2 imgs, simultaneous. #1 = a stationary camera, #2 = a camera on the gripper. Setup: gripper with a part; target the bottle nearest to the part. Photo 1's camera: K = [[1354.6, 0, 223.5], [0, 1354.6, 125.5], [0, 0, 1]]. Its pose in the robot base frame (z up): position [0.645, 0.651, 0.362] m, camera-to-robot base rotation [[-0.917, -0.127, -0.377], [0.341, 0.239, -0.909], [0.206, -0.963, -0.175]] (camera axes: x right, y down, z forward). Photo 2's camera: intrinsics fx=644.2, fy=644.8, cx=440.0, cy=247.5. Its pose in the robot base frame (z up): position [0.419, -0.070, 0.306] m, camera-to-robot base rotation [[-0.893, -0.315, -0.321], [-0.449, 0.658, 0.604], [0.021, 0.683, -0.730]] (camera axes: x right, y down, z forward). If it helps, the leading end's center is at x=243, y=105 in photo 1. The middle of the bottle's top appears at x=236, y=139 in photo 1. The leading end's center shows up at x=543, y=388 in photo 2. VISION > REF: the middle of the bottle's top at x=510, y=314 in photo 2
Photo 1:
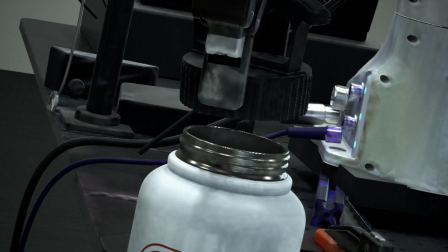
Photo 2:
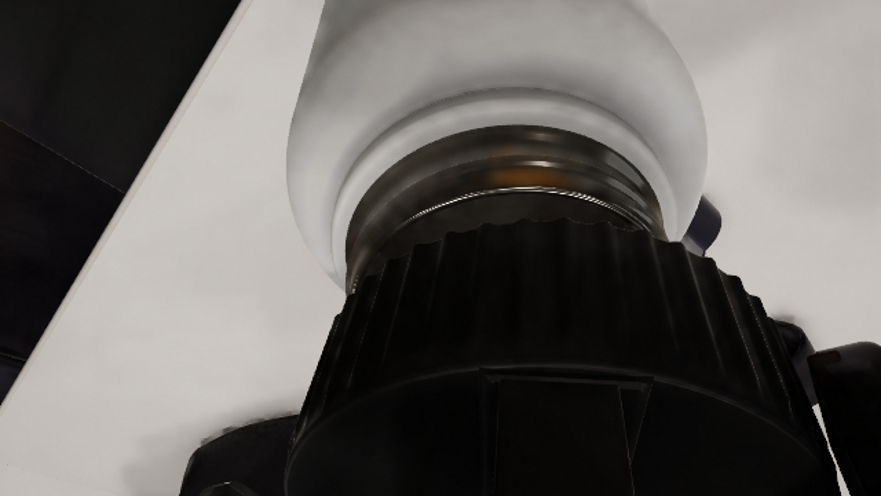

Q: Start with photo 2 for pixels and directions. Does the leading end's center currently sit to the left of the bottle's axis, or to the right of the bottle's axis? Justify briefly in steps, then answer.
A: Leading end at x=543, y=388, bottle at x=510, y=314
Gap along the axis ≈ 17.8 mm
Pushed straight on, it lands at x=529, y=302
Its miss has a component of 21.1 px to the right
Scale that way ≈ 5.68 px/mm
Offset = 21.1 / 5.68 = 3.7 mm
So: Right
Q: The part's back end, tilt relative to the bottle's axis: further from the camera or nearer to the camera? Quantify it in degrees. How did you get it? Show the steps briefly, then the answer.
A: If it were straight, the part would be seen about 56° from end-on
It's seen about 53° from end-on
Its back end leans 56 - 53 = 3° nearer to the camera, so its leading end points further from the camera
So: Nearer, 3°
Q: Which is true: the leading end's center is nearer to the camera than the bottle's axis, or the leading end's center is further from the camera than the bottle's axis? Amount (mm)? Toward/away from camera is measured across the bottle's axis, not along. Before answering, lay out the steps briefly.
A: Photo 2: leading end at x=543, y=388, bottle at x=510, y=314
Photo 1: leading end at x=243, y=105, bottle at x=236, y=139
Let g be the gap along the axis, d the offset away from photo 2's camera, and s the offset to the right in photo 2
s ≈ 3.7 mm
In photo 2 it looks 11.9 mm out along the axis: 0.76 g + 0.65 d - 0.01 s = 11.9
In photo 1 it looks 18.4 mm out along the axis: 0.98 g - 0.09 d + 0.16 s = 18.4
Solving: g = 17.9 mm, d = -2.6 mm
So: Nearer, 2.6 mm
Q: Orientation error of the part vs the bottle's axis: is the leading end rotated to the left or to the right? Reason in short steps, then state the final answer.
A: Leading end at x=543, y=388
10 mm back along its center line: x=544, y=445
If it were straight, that would be at x=553, y=447
The difference has a component of 8.1 px to the left
At about 7.0 px/mm, that's 8.1 / 7.0 = 1.2 mm
Its back end leans asin(1.2 / 10) = 7° that way, so its leading end points to the right
So: Right
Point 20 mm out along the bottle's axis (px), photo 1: x=244, y=102
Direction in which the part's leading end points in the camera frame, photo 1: [-0.09, 0.97, 0.24]
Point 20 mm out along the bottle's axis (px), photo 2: x=522, y=412
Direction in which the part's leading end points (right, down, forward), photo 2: [0.10, -0.65, 0.75]
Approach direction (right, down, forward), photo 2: [-0.02, -0.68, 0.73]
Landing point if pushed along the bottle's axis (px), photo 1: x=236, y=137
